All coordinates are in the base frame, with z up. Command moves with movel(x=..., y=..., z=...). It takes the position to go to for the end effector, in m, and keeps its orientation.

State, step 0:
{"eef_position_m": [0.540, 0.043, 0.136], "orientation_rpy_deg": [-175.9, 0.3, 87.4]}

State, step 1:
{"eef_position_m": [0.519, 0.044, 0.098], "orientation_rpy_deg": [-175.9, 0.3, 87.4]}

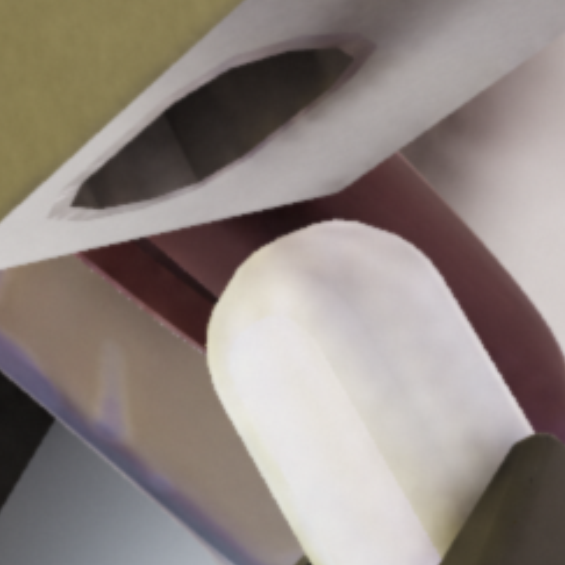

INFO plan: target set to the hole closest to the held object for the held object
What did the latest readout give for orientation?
[-175.9, 0.3, 87.4]

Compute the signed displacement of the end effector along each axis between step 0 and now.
[-0.021, 0.001, -0.038]
